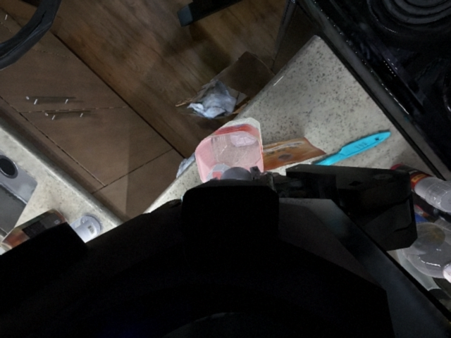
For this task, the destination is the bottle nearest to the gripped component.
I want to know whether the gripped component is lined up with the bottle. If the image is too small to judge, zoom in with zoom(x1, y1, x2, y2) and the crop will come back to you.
zoom(210, 140, 310, 240)
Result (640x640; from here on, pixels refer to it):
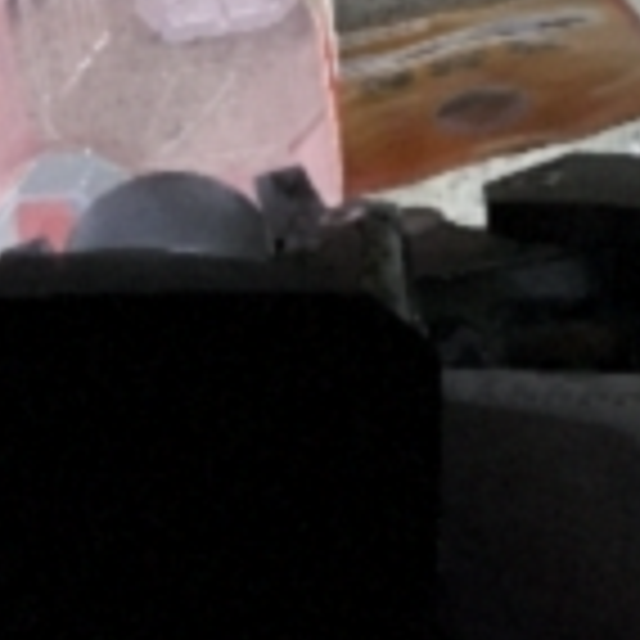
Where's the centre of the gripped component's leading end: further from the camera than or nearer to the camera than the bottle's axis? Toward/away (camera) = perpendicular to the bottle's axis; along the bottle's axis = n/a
nearer
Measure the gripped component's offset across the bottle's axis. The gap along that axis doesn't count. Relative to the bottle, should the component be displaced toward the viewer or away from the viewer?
Away from the viewer
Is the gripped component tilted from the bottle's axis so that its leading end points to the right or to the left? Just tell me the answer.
left
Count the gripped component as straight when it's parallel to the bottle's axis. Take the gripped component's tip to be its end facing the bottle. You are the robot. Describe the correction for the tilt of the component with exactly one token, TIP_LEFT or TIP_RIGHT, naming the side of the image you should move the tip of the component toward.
TIP_RIGHT
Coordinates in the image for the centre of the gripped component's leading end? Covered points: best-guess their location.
(171, 276)
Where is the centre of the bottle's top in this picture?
(55, 266)
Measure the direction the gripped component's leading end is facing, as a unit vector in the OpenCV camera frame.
[0.01, -0.34, 0.94]
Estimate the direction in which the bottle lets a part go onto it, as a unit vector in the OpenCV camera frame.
[0.17, -0.34, 0.93]
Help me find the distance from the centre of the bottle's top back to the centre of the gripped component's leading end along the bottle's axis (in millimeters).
16.9 mm
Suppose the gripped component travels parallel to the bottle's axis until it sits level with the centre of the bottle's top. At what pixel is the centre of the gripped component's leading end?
(183, 233)
